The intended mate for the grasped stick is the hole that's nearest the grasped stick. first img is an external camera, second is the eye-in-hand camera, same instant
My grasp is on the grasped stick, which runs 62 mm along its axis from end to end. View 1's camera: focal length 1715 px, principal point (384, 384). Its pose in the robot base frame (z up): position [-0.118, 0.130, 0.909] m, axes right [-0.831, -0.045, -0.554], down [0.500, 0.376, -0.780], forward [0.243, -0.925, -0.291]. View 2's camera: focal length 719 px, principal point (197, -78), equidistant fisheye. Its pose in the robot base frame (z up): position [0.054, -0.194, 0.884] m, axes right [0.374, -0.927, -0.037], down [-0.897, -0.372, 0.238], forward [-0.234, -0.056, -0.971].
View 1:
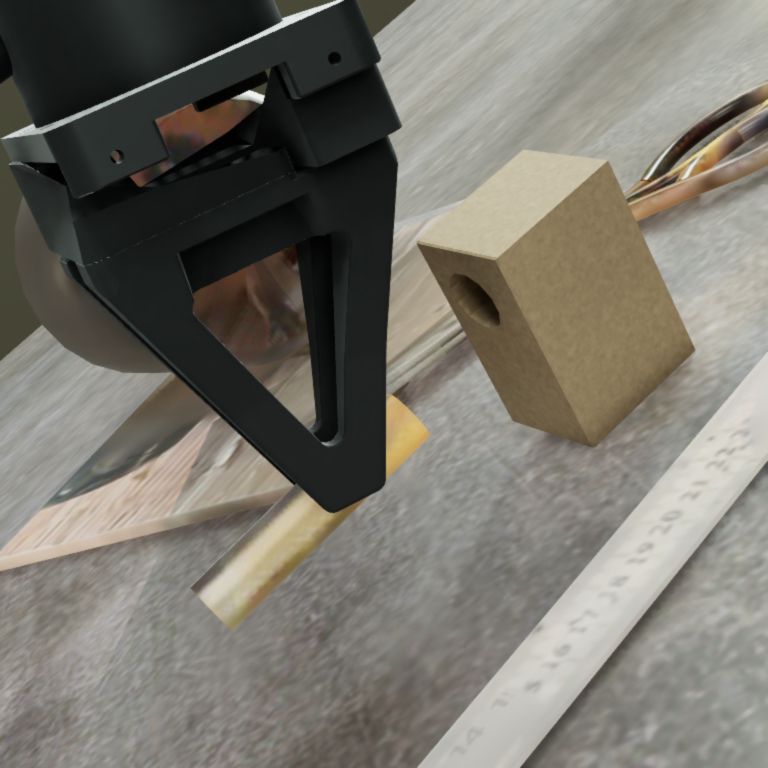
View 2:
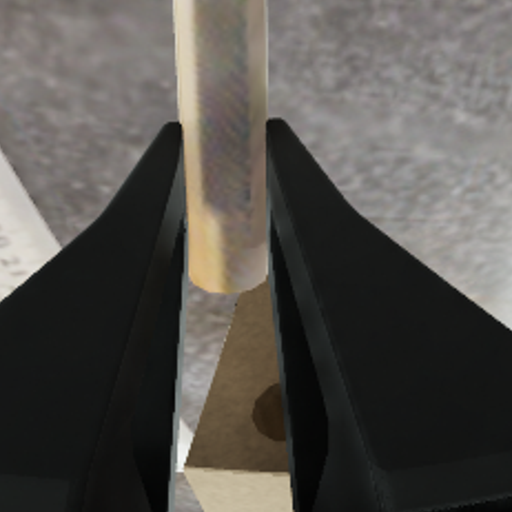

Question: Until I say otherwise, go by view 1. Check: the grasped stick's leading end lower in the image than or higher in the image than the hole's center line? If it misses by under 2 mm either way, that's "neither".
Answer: Lower
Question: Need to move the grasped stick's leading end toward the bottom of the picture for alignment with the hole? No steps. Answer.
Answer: No
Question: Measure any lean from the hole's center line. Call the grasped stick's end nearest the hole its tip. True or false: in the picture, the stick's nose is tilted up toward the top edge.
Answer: True
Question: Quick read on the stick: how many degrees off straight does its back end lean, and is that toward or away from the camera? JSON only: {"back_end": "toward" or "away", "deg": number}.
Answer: {"back_end": "away", "deg": 12}
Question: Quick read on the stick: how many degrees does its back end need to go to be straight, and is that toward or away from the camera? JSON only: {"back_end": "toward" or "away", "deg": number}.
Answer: {"back_end": "toward", "deg": 12}
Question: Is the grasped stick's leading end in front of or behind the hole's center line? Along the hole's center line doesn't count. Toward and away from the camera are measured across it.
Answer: In front
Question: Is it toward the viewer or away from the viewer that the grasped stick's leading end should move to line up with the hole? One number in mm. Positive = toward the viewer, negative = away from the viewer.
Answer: -3
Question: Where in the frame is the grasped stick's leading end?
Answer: (408, 414)
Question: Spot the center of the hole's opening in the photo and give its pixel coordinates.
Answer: (474, 300)
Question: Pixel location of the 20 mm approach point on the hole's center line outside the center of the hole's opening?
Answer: (415, 353)
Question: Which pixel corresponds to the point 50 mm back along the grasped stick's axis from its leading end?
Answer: (250, 570)
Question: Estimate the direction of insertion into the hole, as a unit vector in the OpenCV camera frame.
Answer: [0.70, -0.63, 0.34]
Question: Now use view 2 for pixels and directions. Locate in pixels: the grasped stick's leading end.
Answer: (228, 270)
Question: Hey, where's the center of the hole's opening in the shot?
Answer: (295, 409)
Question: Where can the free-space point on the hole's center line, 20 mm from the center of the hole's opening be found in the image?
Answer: (277, 344)
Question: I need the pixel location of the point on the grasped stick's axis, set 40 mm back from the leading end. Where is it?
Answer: (220, 54)
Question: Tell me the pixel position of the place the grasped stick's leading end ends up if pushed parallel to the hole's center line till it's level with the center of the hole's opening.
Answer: (263, 383)
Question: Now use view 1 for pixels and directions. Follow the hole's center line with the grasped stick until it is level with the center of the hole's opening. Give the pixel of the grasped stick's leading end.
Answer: (505, 327)
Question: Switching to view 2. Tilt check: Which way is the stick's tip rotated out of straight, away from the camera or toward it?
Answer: The tip is rotated 5° toward the camera.
